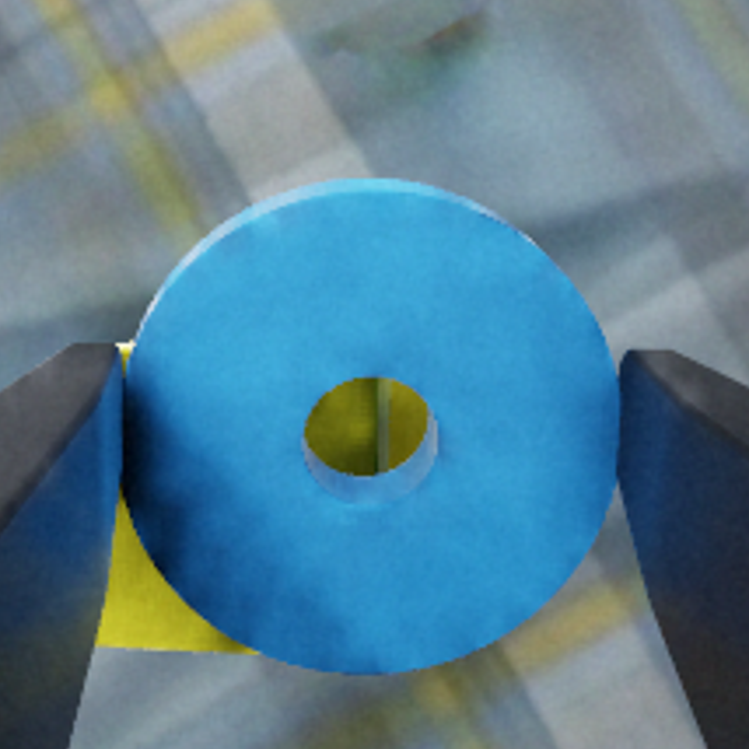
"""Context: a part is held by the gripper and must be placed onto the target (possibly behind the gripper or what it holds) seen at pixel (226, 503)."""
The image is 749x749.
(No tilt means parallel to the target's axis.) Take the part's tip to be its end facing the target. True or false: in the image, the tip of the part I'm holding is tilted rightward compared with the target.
False
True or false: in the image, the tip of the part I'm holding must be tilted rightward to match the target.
True
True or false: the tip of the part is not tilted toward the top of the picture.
False
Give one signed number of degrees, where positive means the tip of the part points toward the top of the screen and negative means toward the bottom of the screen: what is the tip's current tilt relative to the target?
13.9
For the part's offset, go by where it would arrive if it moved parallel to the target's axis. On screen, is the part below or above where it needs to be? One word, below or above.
above
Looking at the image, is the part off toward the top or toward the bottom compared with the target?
It's off toward the top of the image.
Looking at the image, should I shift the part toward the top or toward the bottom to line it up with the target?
Shift it toward the bottom of the image.
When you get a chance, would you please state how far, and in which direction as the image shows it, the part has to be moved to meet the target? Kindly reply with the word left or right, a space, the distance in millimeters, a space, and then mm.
left 14.3 mm
